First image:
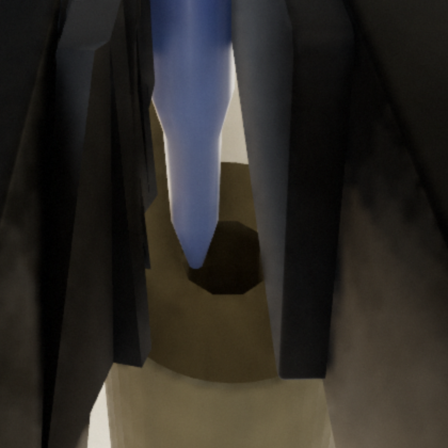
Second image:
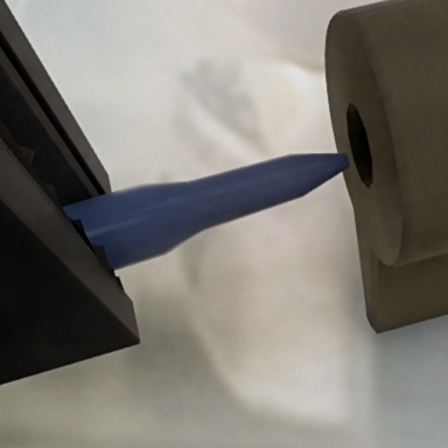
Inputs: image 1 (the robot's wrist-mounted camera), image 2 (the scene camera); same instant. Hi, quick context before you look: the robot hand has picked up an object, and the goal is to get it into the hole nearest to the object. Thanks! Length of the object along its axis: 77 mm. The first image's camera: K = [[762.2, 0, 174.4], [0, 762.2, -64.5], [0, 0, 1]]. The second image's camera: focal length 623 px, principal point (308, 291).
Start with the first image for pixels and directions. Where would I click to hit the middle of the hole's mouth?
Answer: (225, 256)
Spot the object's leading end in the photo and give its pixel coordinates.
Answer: (195, 262)
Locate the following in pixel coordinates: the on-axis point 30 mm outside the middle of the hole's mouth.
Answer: (229, 82)
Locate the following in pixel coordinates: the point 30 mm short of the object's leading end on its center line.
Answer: (191, 69)
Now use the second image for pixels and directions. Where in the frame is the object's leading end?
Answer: (347, 159)
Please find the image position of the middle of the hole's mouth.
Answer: (359, 146)
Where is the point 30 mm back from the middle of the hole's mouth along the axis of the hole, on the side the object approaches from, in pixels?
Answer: (153, 197)
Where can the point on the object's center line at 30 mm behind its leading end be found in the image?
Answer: (134, 225)
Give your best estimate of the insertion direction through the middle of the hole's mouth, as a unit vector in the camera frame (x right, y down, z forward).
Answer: [0.96, -0.26, 0.09]
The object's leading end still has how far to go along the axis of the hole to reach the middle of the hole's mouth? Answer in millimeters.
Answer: 3 mm
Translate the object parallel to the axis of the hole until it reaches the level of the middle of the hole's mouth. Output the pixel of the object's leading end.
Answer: (369, 154)
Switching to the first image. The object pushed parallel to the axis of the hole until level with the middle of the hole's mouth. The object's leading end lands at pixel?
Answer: (195, 279)
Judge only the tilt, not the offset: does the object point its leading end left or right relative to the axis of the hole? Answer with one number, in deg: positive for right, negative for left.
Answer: 1
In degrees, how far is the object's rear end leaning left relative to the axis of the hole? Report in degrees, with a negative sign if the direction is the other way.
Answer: 1
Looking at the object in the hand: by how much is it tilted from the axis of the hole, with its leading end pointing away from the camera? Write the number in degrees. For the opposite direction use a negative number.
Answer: -4
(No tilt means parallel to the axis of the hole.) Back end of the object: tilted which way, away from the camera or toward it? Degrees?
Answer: Away from the camera, 4°
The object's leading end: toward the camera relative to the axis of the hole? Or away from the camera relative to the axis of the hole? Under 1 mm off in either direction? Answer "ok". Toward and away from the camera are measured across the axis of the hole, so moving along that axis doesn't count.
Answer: Toward
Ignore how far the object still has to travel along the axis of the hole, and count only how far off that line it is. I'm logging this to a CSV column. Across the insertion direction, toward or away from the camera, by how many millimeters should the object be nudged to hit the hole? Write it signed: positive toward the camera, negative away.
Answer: -4
